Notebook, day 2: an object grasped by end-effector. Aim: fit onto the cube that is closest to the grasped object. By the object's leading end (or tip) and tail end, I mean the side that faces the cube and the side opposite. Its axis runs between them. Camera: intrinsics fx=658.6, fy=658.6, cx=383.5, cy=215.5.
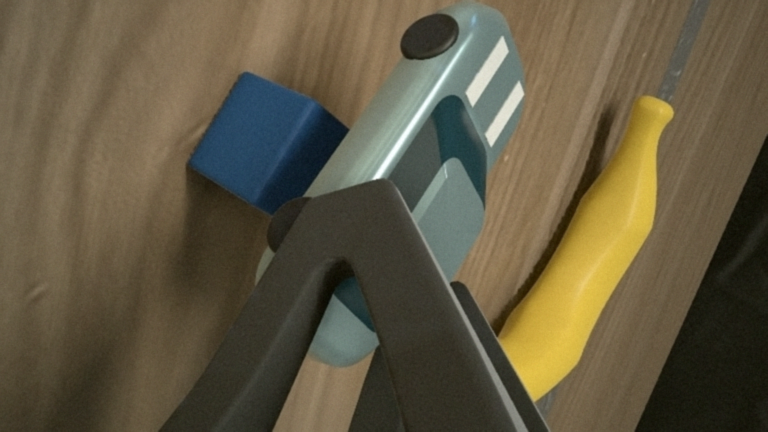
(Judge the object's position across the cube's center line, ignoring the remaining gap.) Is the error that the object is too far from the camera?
No
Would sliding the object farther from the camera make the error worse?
No
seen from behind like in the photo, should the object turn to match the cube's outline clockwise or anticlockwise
anticlockwise
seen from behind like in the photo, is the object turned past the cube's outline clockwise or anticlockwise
clockwise
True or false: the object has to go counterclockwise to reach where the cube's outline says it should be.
True.
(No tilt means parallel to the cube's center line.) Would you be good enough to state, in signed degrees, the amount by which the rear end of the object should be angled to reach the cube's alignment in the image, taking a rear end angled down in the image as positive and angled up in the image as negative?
+6°
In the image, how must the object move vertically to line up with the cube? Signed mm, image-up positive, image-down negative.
-6.4 mm
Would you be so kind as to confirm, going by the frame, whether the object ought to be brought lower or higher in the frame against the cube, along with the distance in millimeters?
Lower, 6.4 mm
